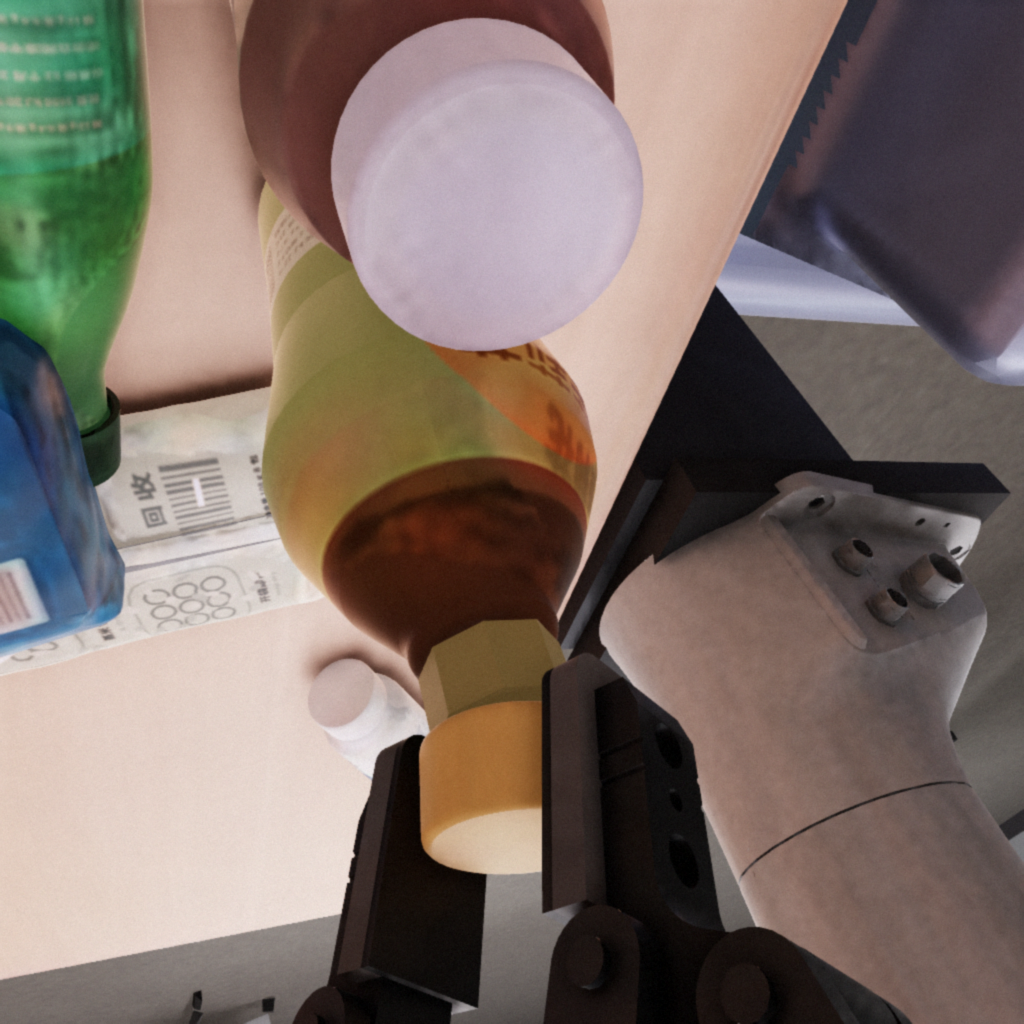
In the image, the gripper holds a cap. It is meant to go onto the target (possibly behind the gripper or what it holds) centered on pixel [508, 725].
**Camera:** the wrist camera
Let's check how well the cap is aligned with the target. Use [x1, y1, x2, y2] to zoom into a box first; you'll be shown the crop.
[340, 600, 670, 930]
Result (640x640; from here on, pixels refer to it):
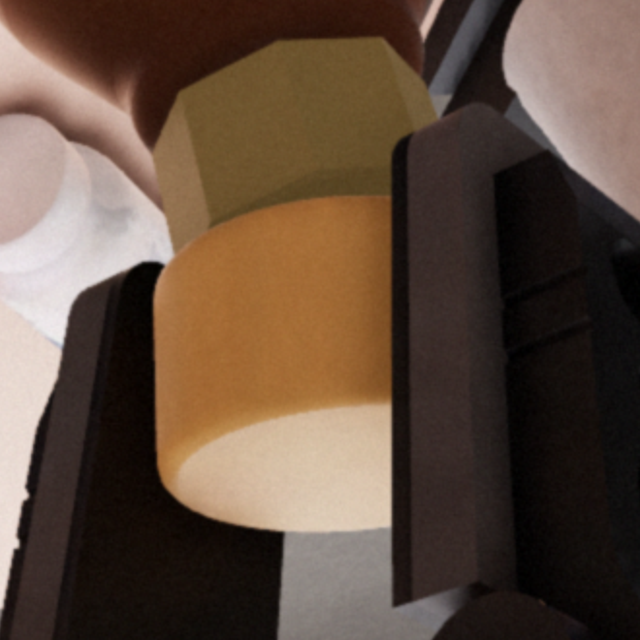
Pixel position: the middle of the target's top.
x=326, y=243
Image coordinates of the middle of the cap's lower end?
x=337, y=277
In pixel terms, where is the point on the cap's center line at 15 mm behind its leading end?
x=351, y=457
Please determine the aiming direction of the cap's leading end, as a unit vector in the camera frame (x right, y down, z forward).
[-0.07, -0.75, 0.66]
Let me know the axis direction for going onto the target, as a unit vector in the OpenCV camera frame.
[-0.26, -0.72, 0.65]
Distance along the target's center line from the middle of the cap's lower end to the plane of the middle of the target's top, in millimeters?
3 mm
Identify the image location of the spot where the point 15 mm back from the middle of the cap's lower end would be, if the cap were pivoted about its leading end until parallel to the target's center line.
x=387, y=449
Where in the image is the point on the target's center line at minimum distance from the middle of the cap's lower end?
x=337, y=279
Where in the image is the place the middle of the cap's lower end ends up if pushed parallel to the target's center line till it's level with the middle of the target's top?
x=327, y=241
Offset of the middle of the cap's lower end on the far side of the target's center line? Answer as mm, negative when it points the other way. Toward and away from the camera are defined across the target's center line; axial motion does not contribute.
0
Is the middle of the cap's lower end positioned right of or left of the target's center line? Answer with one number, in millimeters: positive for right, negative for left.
0
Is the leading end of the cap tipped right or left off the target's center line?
Right
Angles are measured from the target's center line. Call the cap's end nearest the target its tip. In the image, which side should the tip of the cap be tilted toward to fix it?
Left
